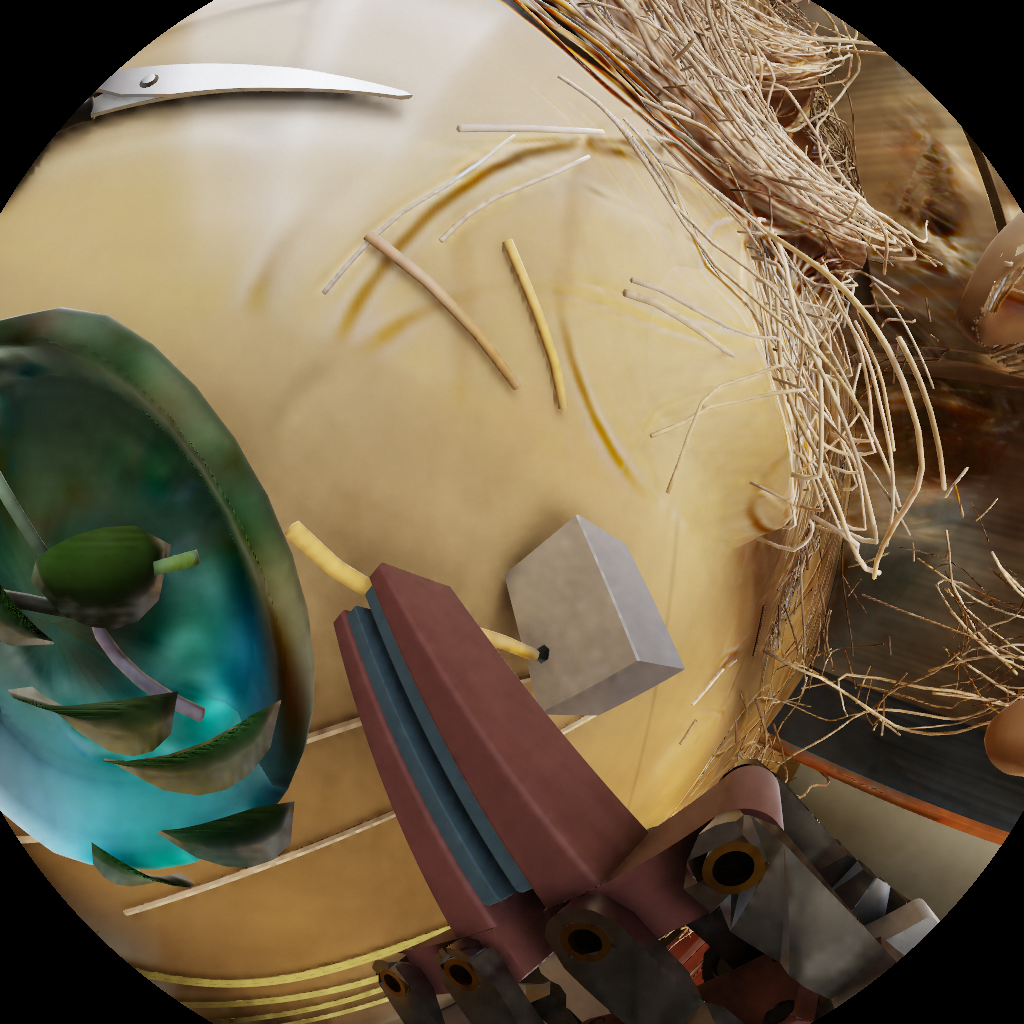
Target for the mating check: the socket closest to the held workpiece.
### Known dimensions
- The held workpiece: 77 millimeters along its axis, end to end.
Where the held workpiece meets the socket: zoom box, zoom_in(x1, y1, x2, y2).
zoom_in(450, 600, 550, 700)
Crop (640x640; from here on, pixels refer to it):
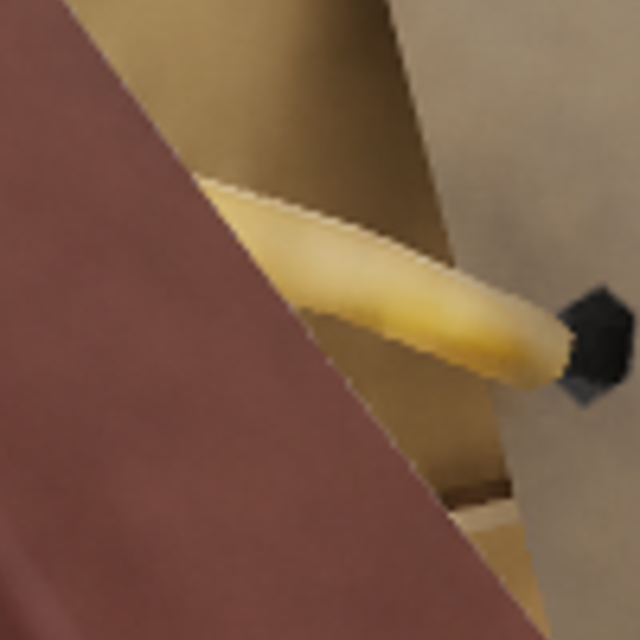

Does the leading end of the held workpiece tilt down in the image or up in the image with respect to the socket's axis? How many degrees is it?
down, 6°

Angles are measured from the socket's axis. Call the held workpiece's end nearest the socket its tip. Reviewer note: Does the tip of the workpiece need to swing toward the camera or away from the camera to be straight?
The tip needs to swing 5° toward the camera.

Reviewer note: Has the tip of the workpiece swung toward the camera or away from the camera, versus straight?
The tip has swung 5° away from the camera.

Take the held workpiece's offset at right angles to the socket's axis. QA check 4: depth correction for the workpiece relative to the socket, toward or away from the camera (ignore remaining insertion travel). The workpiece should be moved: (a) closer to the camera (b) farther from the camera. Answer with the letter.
a

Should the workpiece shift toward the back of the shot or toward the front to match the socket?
Toward the front
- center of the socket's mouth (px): [593, 345]
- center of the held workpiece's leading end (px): [541, 353]
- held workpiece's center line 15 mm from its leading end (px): [328, 267]
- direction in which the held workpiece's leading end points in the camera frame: [0.63, 0.48, 0.61]
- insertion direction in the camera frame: [0.71, 0.37, 0.59]

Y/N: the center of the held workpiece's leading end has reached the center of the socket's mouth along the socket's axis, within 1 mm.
yes
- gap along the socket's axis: 0.4 mm
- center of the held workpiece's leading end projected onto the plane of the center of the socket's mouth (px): [546, 354]
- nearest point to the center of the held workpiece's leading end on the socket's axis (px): [587, 344]
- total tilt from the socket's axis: 8°
